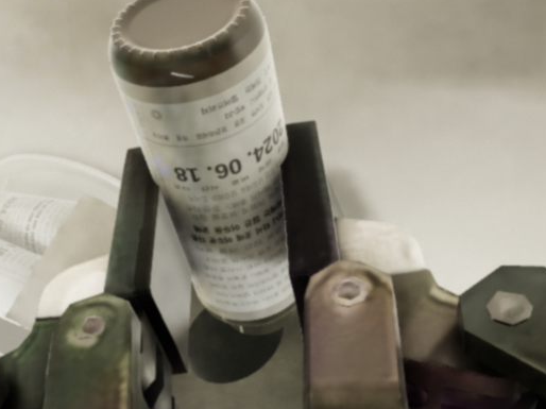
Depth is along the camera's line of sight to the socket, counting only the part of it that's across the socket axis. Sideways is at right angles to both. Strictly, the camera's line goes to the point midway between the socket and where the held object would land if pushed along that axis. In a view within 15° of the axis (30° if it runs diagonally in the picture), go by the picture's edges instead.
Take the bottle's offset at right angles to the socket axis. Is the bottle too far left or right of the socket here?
right
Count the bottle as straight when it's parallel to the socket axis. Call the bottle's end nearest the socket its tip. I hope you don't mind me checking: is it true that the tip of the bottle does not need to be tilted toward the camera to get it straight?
No
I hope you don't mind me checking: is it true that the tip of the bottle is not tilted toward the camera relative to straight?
Yes
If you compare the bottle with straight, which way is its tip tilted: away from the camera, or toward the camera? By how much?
Away from the camera, 6 degrees
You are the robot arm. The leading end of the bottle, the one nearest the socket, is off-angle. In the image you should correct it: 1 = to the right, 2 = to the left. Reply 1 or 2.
1
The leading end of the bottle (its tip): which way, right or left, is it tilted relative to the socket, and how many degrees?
Left, 10°
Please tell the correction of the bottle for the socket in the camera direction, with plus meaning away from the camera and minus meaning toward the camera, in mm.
+7.8 mm
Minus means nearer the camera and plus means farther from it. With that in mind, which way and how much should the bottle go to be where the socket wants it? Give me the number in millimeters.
+7.8 mm
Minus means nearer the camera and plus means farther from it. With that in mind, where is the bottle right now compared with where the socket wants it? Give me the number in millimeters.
-7.8 mm
